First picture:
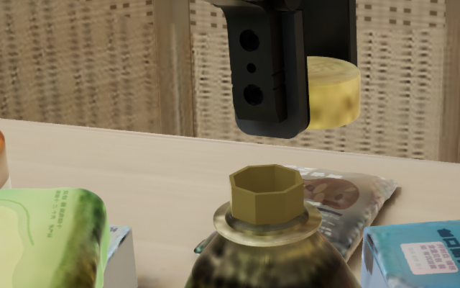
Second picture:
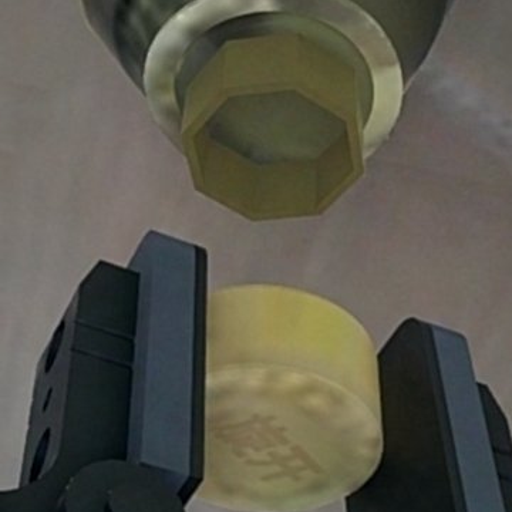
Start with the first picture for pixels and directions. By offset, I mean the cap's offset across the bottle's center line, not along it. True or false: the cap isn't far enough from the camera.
True

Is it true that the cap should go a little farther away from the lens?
Yes

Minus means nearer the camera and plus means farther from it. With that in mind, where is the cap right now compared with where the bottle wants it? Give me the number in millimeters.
-1.3 mm

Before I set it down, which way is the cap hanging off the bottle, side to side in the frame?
Right

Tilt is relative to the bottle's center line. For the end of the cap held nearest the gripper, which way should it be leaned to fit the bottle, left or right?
left

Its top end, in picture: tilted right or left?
right

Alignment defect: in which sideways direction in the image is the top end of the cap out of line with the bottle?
Right
